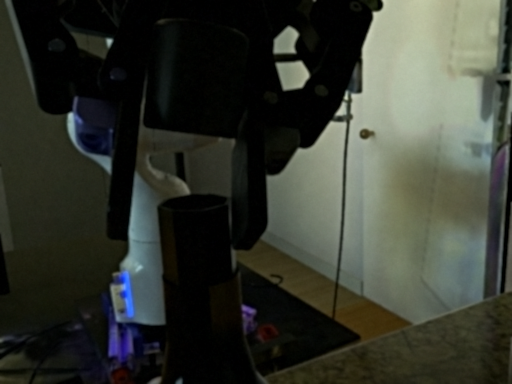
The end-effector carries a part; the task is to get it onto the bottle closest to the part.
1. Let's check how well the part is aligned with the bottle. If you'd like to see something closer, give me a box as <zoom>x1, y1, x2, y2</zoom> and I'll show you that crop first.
<zoom>90, 0, 340, 250</zoom>
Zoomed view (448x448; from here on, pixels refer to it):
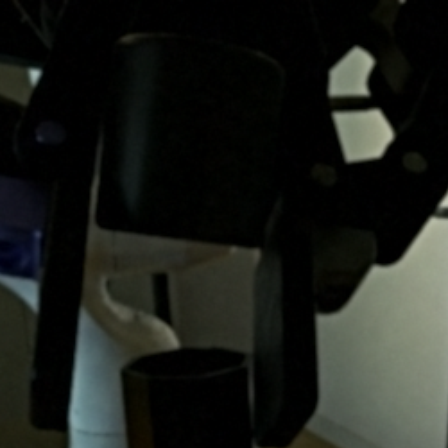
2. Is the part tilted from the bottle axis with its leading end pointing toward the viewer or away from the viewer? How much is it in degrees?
5° toward
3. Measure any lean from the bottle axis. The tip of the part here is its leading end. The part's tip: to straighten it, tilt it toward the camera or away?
Away, by 5°.
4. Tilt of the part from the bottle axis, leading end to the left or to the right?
Left
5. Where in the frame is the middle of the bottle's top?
[188, 361]
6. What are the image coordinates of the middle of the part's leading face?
[179, 239]
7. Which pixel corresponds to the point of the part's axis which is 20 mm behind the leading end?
[192, 128]
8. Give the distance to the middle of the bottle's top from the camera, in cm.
16.7 cm
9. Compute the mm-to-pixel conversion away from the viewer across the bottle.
1.2
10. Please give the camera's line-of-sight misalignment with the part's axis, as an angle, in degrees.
90
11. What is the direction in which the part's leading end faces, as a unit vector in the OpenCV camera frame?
[-0.13, 0.99, 0.11]
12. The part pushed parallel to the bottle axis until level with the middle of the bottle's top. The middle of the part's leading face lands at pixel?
[188, 361]
